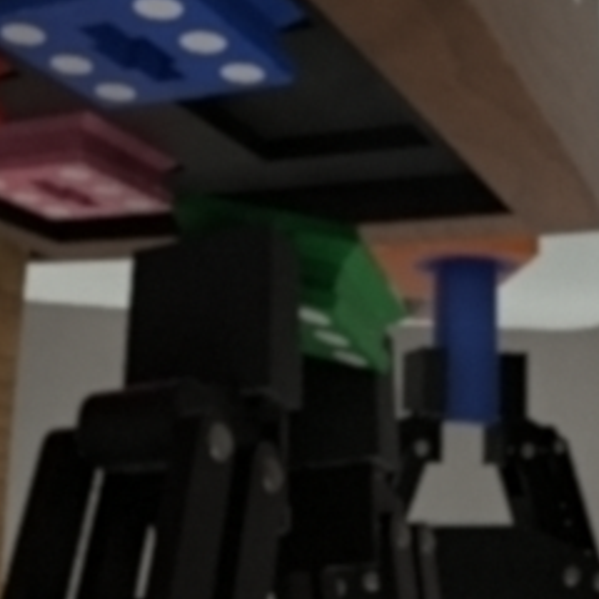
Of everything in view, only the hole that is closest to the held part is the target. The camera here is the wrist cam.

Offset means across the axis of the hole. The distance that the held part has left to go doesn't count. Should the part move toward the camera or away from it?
away
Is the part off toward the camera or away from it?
toward
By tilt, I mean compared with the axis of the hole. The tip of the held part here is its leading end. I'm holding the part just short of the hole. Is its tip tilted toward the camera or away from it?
Away from the camera.
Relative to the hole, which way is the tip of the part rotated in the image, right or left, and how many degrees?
Right, 16 degrees
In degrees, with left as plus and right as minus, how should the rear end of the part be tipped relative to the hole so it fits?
-16°
